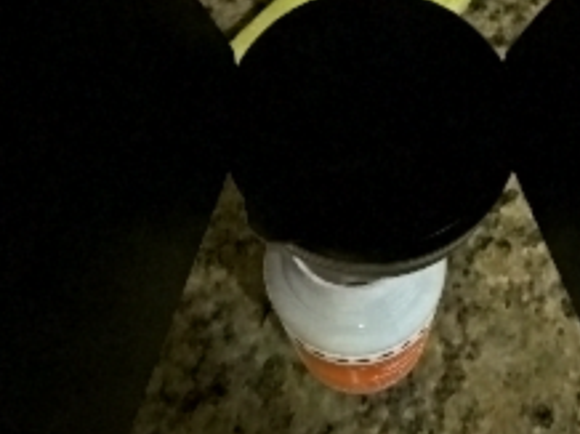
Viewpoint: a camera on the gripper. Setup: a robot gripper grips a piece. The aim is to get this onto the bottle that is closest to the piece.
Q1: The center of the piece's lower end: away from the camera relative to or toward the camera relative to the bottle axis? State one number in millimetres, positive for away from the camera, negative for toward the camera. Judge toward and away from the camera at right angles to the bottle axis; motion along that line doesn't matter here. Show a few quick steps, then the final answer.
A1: Bottom at (372, 147), bottle at (352, 227)
Gap along the axis ≈ 61.4 mm
Pushed straight on, it lands at (374, 268)
Its miss has a component of 43.2 px toward the camera
Scale that way ≈ 4.01 px/mm
Offset = 43.2 / 4.01 = 10.8 mm
Answer: -10.8
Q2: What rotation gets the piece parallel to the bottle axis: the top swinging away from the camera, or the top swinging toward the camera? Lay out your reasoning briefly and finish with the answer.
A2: If it were straight, the piece would be seen about 28° from end-on
It's seen about 22° from end-on
Its top leans 28 - 22 = 6° toward the camera, so its bottom points away from the camera
Answer: Away
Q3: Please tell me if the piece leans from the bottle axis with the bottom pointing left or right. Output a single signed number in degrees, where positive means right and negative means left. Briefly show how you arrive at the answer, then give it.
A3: Bottom at (372, 147)
10 mm back along its center line: (372, 120)
If it were straight, that would be at (372, 113)
The difference has a component of 0.2 px right
At about 7.16 px/mm, that's 0.2 / 7.16 = 0.0 mm
Its top leans asin(0.0 / 10) = 0° that way
Answer: 0
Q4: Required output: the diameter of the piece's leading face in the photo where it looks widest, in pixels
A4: 263 px
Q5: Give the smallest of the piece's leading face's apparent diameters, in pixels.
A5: 244 px
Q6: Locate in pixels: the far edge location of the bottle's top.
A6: (350, 168)
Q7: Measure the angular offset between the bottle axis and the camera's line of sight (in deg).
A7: 21°
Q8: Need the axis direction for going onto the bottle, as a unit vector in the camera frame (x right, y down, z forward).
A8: [-0.04, 0.50, 0.87]
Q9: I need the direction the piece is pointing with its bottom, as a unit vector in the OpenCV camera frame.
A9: [-0.05, 0.40, 0.92]
